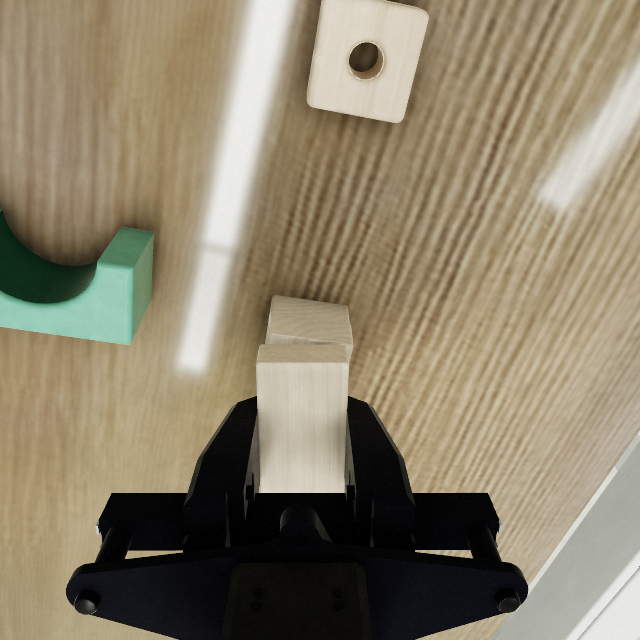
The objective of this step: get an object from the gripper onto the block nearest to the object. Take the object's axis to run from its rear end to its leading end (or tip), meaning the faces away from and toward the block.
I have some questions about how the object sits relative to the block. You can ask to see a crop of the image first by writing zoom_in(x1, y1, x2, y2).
zoom_in(180, 280, 430, 530)
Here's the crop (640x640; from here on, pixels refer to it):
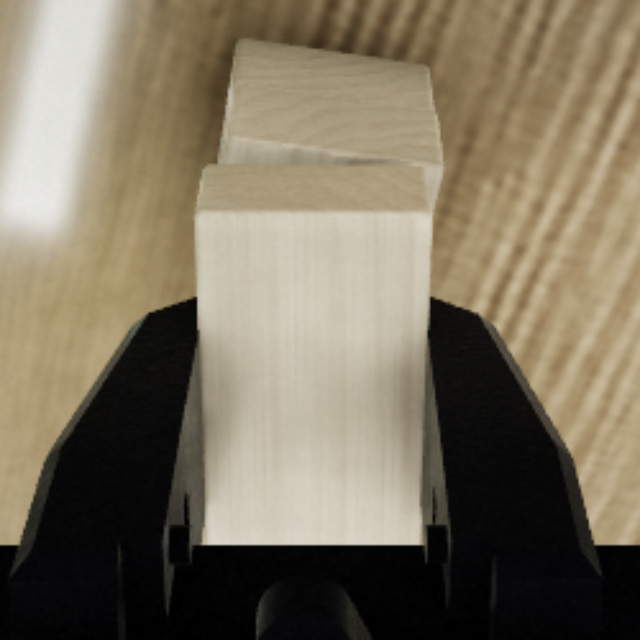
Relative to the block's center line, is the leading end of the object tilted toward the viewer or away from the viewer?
away
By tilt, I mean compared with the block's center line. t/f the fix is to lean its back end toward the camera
false
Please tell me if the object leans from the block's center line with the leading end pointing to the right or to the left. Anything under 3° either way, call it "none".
none
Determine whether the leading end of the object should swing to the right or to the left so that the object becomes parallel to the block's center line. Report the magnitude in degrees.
left, 1°
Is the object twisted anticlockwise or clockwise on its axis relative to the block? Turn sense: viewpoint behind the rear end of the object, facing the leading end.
anticlockwise
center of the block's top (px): [302, 327]
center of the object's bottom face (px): [314, 360]
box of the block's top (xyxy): [174, 136, 449, 488]
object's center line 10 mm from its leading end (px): [313, 404]
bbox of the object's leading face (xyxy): [203, 161, 426, 537]
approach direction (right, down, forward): [-0.02, -0.53, 0.85]
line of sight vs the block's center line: 41°
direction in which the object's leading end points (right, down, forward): [-0.01, -0.39, 0.92]
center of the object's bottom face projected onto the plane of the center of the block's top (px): [315, 328]
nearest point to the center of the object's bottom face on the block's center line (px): [301, 359]
